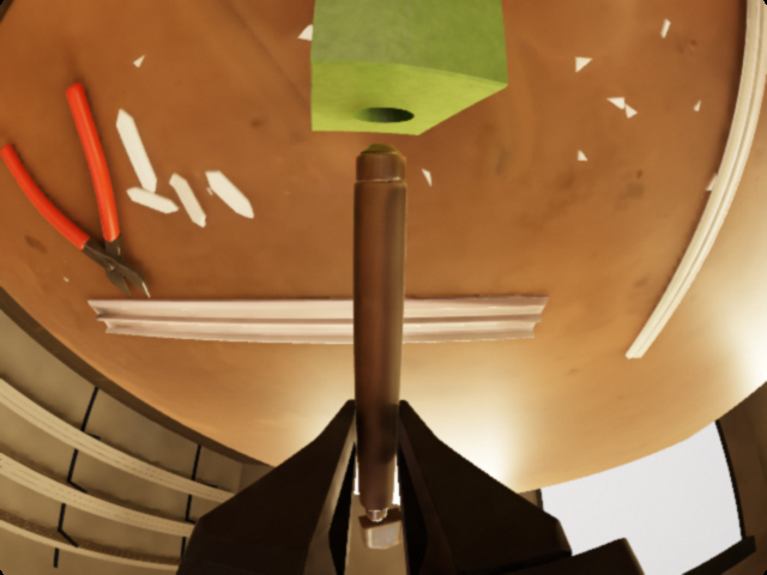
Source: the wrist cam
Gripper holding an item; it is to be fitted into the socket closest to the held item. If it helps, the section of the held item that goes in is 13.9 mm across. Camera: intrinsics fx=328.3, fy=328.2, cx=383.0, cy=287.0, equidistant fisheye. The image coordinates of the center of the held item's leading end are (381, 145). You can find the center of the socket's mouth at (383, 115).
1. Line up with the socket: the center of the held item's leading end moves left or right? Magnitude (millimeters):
0 mm
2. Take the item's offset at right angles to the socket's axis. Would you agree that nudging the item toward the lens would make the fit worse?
No
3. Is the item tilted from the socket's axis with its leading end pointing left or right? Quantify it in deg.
0.2° right
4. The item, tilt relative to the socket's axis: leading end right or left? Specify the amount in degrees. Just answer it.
0.2° right
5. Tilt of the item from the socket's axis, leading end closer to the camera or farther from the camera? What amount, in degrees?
1.3° closer
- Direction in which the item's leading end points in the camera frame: [0.02, -0.96, -0.28]
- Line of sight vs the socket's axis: 74.9°
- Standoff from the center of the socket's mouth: 7 mm
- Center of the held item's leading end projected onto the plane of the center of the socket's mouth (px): (381, 120)
